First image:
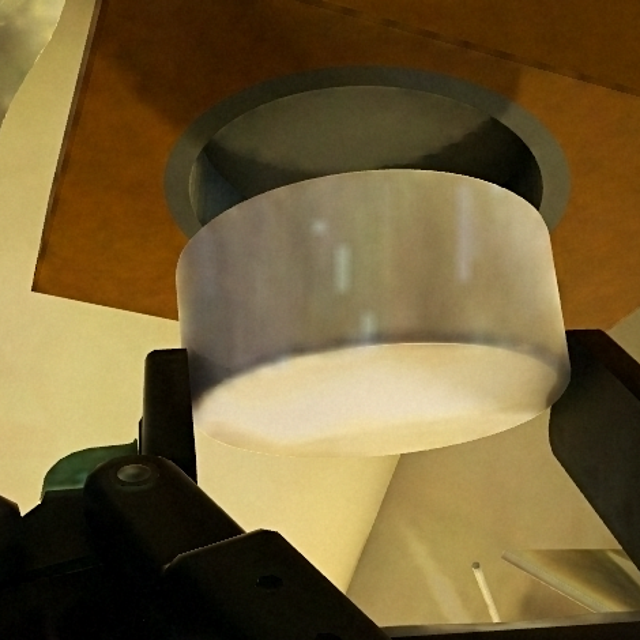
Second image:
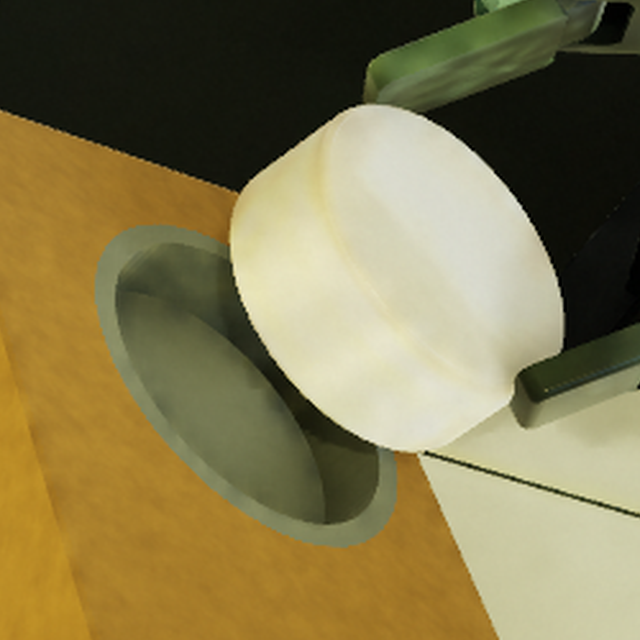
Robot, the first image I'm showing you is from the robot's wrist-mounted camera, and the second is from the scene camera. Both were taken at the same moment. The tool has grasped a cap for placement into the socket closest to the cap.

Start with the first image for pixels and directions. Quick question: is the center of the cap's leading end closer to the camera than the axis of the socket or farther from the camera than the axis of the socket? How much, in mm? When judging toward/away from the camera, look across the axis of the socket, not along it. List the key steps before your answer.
The first image: leading end at [358, 260], socket at [362, 202]
The second image: leading end at [350, 308], socket at [250, 377]
Let g be the gap along the axis, d the offset away from the first image's camera, and s the offset to the right in the first image
s ≈ -0.4 mm
In the first image it looks 9.6 mm out along the axis: 0.82 g + 0.57 d = 9.6
In the second image it looks 23.0 mm out along the axis: 0.87 g - 0.48 d - 0.13 s = 23.0
Solving: g = 19.9 mm, d = -11.8 mm
Answer: closer, 11.8 mm
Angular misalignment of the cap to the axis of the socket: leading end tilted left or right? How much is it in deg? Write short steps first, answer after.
Leading end at [358, 260]
20 mm back along its center line: [371, 371]
If it were straight, that would be at [356, 366]
The difference has a component of 15.4 px right
At about 6.28 px/mm, that's 15.4 / 6.28 = 2.5 mm
Its rear end leans asin(2.5 / 20) = 7° that way, so its leading end points left
Answer: left, 7°
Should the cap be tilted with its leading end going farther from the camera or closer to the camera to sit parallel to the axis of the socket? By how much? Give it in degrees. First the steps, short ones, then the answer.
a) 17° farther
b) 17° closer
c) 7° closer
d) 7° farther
If it were straight, the cap would be seen about 58° from end-on
It's seen about 65° from end-on
Its rear end leans 65 - 58 = 7° farther from the camera, so its leading end points closer to the camera
Answer: d
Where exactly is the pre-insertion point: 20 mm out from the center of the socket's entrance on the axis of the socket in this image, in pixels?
[360, 295]
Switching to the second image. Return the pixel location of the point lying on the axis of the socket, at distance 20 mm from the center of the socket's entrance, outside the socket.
[320, 315]
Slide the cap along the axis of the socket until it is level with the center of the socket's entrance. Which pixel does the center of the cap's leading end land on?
[282, 368]
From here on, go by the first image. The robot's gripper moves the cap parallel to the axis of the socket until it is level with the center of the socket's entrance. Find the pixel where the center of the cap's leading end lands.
[360, 164]
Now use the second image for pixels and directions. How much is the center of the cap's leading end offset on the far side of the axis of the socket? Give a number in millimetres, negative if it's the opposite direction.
+11.6
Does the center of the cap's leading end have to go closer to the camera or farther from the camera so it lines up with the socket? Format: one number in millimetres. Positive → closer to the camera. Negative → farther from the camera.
+11.6
